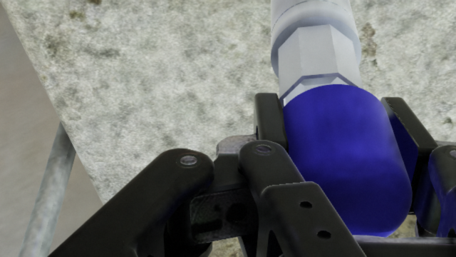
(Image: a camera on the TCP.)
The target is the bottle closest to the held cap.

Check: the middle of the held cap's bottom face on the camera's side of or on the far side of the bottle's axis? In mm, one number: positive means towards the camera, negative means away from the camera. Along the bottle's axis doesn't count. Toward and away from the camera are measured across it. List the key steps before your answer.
Leading end at (330, 131), bottle at (321, 108)
Gap along the axis ≈ 15.4 mm
Pushed straight on, it lands at (326, 101)
Its miss has a component of 5.9 px towards the camera
Scale that way ≈ 2.32 px/mm
Offset = 5.9 / 2.32 = 2.5 mm
Answer: 2.5

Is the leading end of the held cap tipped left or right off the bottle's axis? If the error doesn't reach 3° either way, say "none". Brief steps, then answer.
Leading end at (330, 131)
30 mm back along its center line: (345, 201)
If it were straight, that would be at (340, 201)
The difference has a component of 4.5 px right
At about 3.75 px/mm, that's 4.5 / 3.75 = 1.2 mm
Its rear end leans asin(1.2 / 30) = 2° that way, so its leading end points left
Answer: none

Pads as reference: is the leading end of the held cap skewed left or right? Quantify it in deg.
right, 1°

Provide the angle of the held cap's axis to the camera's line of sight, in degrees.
41°

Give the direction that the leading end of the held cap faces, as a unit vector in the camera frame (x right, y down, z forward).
[0.02, -0.64, 0.77]

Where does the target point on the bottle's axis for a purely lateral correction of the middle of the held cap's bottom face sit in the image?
(325, 137)

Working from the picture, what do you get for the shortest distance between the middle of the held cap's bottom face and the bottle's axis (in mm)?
3.1 mm
